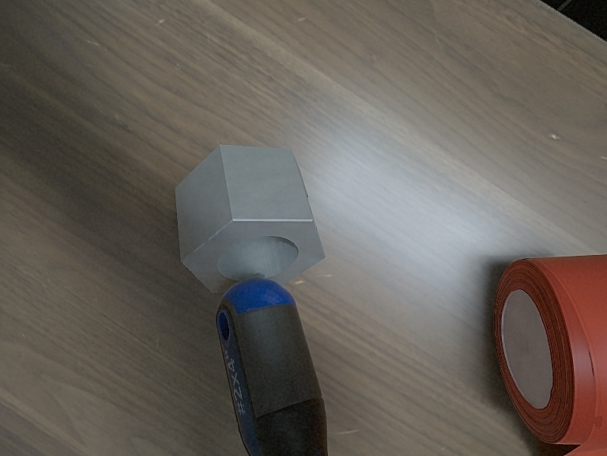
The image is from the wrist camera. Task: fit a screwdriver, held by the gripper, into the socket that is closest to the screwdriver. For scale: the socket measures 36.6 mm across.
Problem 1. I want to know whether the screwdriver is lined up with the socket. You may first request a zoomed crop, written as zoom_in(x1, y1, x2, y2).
zoom_in(60, 86, 430, 456)
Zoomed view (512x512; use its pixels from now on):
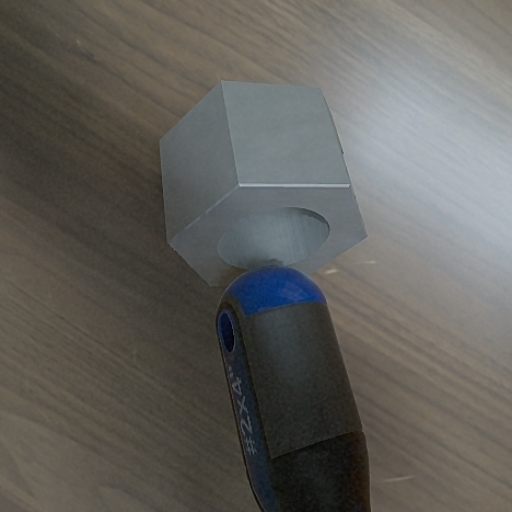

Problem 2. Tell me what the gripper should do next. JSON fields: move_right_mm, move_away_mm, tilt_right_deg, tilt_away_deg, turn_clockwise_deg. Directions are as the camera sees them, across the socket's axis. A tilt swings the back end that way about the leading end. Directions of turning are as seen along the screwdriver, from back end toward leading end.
{"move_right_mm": 5.9, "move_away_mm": 1.6, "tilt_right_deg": -3, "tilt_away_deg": -10, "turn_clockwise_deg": 0}
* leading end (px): (260, 271)
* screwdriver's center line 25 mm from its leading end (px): (280, 350)
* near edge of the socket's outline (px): (269, 209)
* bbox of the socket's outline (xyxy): [216, 207, 329, 269]
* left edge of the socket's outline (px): (217, 252)
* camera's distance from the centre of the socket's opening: 18.9 cm
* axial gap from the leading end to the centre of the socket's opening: 10.8 mm
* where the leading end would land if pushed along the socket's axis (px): (255, 241)
